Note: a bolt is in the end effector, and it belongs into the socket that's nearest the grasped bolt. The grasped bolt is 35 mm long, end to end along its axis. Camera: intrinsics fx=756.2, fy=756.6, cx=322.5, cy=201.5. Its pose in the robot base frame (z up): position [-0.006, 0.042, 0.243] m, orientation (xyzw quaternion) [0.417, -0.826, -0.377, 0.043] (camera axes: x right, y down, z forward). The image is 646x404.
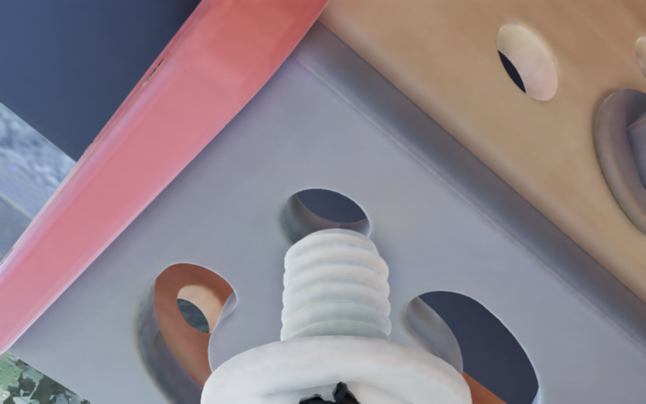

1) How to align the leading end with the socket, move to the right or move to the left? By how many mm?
Left, 2.6 mm
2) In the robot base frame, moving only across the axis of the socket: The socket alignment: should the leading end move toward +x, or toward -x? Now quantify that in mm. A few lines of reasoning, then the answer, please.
Move to the right ≈ -2.6 mm, along [-0.82, -0.58, 0.00]
Move away from the viewer ≈ 10.2 mm, along [-0.58, 0.82, 0.00]
x: -2.6 × -0.82 + 10.2 × -0.58 = -3.8 mm
Answer: -x, 3.8 mm
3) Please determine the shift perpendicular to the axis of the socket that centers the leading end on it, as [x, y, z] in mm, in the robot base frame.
[-3.7, 9.8, 0.0]
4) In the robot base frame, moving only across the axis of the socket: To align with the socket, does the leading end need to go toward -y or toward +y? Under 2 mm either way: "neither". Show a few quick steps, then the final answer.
Move to the right ≈ -2.6 mm, along [-0.82, -0.58, 0.00]
Move away from the viewer ≈ 10.2 mm, along [-0.58, 0.82, 0.00]
y: -2.6 × -0.58 + 10.2 × 0.82 = 9.9 mm
Answer: +y
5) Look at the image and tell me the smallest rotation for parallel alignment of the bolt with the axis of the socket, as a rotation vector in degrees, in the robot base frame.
[-5, 15, 0]
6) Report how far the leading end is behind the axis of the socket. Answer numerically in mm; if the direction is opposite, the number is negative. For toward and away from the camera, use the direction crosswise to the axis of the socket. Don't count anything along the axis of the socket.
-10.2
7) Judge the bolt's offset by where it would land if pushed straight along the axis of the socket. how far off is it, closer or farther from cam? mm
closer, 10.2 mm
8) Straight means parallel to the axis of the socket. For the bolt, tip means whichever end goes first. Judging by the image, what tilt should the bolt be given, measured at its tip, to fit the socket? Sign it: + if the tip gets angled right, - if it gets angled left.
15°
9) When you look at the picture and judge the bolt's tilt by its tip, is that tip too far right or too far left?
The tip is too far left.
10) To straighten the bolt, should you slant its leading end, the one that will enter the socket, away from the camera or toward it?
away
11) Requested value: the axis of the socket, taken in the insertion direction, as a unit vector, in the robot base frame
[0.00, 0.00, -1.00]
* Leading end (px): [333, 252]
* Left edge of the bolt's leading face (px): [287, 246]
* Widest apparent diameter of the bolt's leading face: 92 px
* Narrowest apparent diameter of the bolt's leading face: 54 px
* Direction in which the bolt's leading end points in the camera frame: [0.01, -0.77, 0.64]
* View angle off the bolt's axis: 54 degrees
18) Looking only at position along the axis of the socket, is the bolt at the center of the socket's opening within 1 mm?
No
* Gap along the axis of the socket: 14.5 mm
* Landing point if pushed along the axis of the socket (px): [354, 188]
